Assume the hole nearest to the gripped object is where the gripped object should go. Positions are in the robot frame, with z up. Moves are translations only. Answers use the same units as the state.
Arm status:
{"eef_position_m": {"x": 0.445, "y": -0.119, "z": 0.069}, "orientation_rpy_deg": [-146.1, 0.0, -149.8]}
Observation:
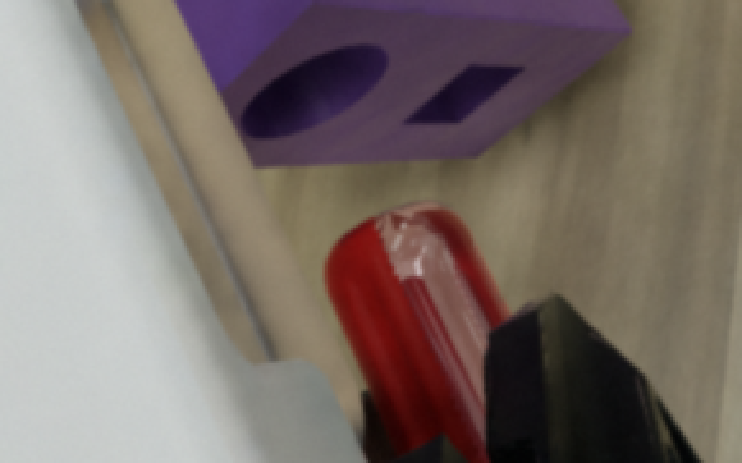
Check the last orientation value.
[-146.1, 0.0, -149.8]
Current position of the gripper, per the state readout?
{"x": 0.445, "y": -0.119, "z": 0.069}
